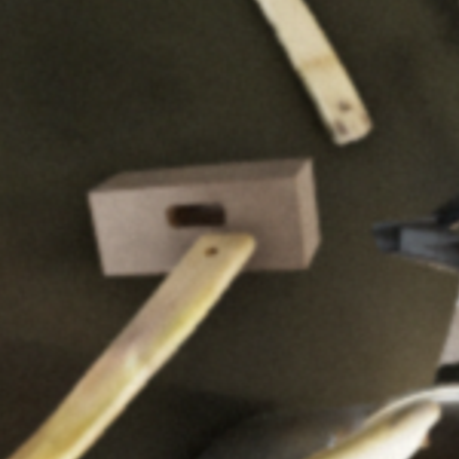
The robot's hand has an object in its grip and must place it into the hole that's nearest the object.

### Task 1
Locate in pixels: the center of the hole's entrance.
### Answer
[195, 215]
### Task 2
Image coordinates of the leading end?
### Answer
[230, 239]
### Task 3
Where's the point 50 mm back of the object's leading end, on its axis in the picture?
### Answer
[177, 301]
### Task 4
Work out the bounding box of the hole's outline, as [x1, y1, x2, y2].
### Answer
[164, 202, 227, 228]
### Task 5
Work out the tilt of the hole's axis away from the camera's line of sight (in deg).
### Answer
23.8°
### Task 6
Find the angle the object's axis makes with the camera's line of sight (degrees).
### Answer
37.7°
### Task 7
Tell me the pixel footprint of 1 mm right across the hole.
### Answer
2.3
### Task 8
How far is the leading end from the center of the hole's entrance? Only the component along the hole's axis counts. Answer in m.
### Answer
Unclear at this size: about 0.0000 to 0.0220 m. A closer look would settle it.
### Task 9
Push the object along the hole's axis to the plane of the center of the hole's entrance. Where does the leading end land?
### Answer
[233, 236]
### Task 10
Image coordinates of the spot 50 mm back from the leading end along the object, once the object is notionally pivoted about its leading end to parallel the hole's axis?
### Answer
[195, 280]
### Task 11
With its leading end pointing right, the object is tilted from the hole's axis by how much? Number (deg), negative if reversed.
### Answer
7.6
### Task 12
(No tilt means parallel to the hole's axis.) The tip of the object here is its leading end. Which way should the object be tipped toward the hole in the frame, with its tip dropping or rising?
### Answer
dropping
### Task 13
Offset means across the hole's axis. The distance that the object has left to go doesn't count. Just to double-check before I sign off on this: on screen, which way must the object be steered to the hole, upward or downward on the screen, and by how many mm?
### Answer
Upward, 6.2 mm
